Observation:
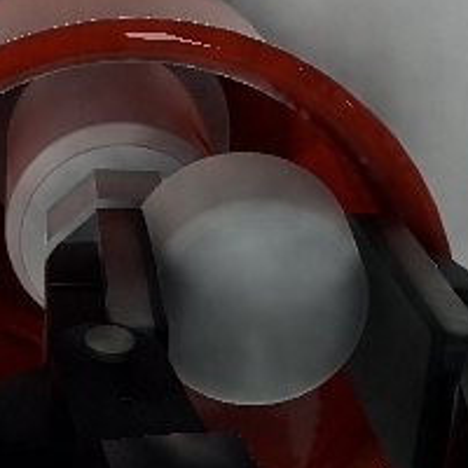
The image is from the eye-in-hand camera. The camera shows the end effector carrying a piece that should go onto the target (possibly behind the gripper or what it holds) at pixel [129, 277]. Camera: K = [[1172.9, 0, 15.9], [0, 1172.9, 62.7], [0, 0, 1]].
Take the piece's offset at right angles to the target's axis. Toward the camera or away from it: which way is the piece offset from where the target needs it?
Toward
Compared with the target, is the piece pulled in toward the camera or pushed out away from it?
Pulled in
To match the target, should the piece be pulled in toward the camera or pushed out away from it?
Pushed out
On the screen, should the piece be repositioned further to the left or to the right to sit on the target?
It should be repositioned further to the left.
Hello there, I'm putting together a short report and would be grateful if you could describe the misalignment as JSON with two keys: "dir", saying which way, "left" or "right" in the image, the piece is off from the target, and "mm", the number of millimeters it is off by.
{"dir": "right", "mm": 15.9}
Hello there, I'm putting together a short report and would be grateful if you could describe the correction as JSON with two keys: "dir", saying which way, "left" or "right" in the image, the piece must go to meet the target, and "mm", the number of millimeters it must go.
{"dir": "left", "mm": 15.9}
